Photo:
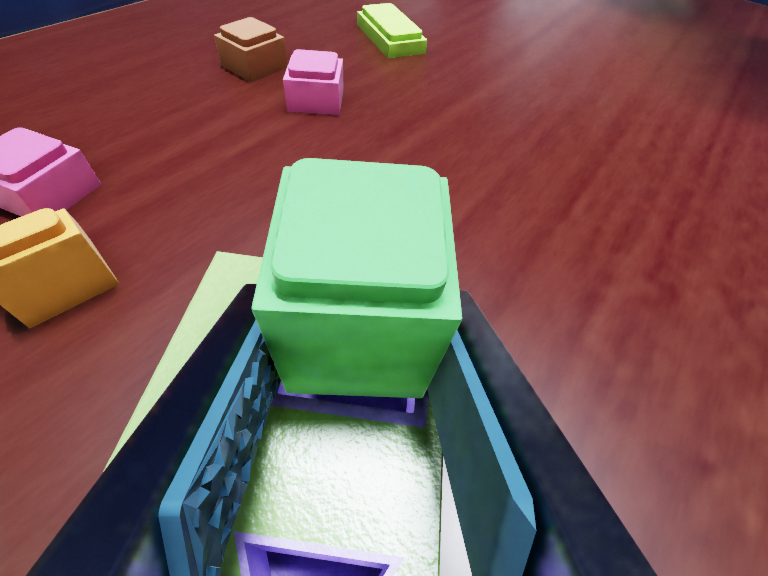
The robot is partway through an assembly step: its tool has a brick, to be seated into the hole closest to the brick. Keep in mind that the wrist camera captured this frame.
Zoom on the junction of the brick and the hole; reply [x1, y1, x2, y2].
[100, 150, 500, 550]
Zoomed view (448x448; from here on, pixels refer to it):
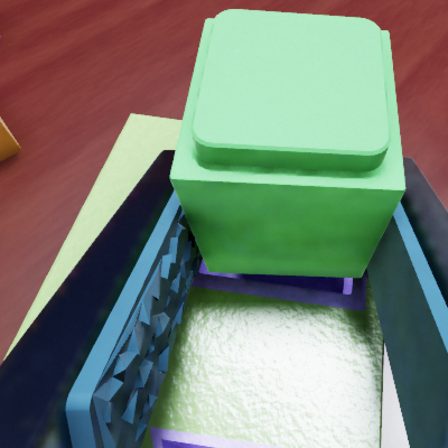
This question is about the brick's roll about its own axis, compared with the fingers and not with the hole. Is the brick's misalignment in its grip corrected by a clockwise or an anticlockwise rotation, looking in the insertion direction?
Anticlockwise
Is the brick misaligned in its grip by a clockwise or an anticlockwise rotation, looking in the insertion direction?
Clockwise
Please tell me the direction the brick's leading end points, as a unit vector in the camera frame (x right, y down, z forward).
[-0.07, 0.54, 0.84]
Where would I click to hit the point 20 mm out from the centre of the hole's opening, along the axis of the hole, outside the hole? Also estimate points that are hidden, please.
(288, 165)
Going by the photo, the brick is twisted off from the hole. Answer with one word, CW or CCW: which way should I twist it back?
CW
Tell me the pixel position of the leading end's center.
(289, 206)
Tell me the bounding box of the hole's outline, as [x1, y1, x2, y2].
[198, 151, 361, 294]
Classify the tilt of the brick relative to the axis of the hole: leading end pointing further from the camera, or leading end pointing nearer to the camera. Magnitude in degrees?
Further, 4.1 deg
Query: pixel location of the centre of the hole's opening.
(287, 216)
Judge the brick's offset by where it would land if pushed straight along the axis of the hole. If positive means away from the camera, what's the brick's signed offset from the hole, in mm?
+0.6 mm
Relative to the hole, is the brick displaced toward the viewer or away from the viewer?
Away from the viewer
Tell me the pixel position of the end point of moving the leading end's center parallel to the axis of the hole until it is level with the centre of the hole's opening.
(289, 213)
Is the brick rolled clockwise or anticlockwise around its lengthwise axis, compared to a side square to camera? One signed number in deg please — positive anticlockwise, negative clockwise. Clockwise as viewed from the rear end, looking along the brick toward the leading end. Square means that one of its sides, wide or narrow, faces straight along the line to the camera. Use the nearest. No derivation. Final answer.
-0.5
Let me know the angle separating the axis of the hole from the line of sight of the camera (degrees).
29.0 deg
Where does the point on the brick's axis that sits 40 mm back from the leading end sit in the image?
(294, 86)
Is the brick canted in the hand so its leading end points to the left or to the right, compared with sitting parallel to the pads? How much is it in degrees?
Right, 0.1 deg
